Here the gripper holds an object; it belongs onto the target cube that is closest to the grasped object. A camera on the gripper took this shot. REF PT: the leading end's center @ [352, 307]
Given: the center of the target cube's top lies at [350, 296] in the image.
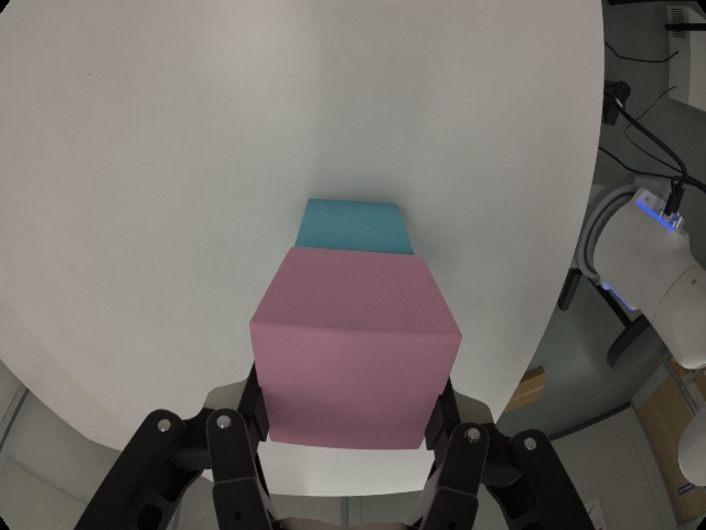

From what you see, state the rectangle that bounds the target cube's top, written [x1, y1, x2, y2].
[292, 246, 415, 334]

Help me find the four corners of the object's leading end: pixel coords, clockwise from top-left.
[290, 245], [423, 254], [403, 356], [293, 349]

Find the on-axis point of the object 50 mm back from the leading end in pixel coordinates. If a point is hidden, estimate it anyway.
[350, 381]

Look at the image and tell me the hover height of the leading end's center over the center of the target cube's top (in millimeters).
16 mm

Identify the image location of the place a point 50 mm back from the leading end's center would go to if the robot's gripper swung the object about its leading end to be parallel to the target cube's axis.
[353, 397]

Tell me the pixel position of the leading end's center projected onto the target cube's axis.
[350, 316]

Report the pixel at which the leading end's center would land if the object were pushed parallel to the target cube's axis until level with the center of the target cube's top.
[352, 287]

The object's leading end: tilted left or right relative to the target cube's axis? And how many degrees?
right, 1 deg

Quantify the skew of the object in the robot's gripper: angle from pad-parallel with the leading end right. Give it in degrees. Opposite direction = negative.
-1

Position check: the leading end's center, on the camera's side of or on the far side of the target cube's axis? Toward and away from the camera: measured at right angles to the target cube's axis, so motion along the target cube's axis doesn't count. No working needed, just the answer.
camera's side

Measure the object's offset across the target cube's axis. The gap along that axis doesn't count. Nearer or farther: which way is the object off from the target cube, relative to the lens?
Nearer

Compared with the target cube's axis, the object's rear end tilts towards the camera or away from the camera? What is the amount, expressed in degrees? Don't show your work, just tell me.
towards, 12 deg

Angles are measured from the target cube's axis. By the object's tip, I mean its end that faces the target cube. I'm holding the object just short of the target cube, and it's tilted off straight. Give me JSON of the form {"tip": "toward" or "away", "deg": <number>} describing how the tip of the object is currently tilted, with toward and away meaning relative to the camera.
{"tip": "away", "deg": 12}

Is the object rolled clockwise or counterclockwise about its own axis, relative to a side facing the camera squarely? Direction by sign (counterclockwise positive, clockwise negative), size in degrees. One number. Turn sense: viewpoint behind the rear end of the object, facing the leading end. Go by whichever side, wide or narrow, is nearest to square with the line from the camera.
-3

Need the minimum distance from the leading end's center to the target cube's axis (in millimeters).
6 mm
